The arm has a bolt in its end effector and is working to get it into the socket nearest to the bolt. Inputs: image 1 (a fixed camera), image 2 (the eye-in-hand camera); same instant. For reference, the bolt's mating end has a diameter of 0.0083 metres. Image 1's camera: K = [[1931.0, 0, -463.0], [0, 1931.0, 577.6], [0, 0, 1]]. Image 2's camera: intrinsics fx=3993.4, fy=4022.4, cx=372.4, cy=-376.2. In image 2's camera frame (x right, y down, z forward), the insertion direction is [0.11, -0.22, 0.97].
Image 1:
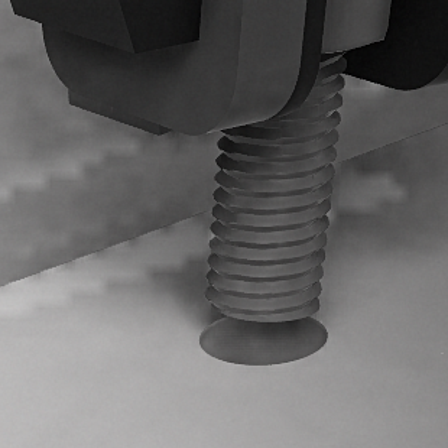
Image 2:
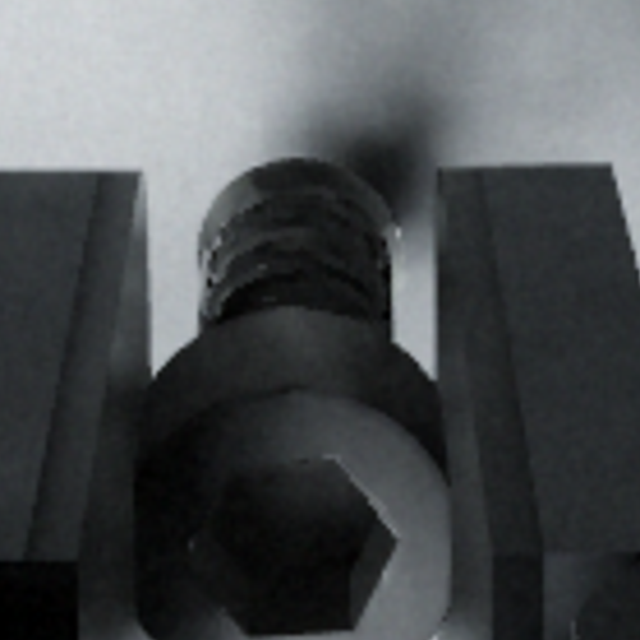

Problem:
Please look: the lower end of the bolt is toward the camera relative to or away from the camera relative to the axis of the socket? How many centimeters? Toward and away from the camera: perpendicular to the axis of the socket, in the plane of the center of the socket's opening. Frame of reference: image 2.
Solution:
Toward, 0.05 cm
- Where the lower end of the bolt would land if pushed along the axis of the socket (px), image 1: [261, 333]
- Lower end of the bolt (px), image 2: [297, 270]
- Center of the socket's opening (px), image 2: [300, 257]
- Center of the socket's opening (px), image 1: [262, 335]
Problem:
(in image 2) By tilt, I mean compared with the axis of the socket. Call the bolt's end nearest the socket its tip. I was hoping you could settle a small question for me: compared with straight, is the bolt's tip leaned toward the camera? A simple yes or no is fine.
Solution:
No
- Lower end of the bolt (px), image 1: [261, 303]
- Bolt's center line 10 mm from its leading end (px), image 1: [273, 174]
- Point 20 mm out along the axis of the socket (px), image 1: [263, 83]
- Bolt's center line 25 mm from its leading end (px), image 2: [290, 512]
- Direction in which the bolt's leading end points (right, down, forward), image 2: [-0.01, -0.21, 0.98]
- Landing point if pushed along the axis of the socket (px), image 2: [304, 248]
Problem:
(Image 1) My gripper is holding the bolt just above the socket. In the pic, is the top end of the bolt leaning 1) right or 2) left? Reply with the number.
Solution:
1
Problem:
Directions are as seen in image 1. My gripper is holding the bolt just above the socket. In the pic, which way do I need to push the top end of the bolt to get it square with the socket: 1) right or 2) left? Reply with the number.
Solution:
2
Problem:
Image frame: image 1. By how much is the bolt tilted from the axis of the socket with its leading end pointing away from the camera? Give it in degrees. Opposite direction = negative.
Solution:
-5
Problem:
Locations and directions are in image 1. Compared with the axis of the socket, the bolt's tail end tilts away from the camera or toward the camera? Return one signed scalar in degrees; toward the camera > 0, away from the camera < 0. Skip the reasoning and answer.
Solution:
-5
